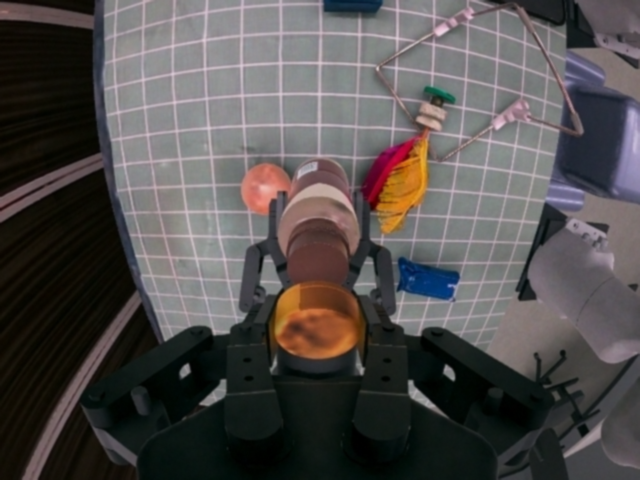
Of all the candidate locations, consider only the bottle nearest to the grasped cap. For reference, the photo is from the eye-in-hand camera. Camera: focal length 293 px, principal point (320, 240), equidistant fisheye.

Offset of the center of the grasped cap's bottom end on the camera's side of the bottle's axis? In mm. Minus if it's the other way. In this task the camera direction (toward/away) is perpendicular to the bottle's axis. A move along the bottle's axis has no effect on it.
-5.7

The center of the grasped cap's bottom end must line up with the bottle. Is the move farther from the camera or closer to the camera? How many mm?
closer, 5.7 mm

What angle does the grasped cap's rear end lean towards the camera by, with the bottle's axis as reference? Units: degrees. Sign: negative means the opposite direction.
-7
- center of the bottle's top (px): (317, 269)
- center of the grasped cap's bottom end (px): (317, 310)
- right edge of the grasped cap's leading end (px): (358, 310)
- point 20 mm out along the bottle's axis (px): (317, 291)
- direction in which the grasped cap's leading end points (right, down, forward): [-0.01, -0.56, 0.83]
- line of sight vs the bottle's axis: 33°
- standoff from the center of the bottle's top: 27.7 mm
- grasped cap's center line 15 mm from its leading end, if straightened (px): (317, 332)
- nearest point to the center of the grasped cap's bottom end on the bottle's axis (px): (317, 301)
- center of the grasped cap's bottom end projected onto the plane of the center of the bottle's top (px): (317, 278)
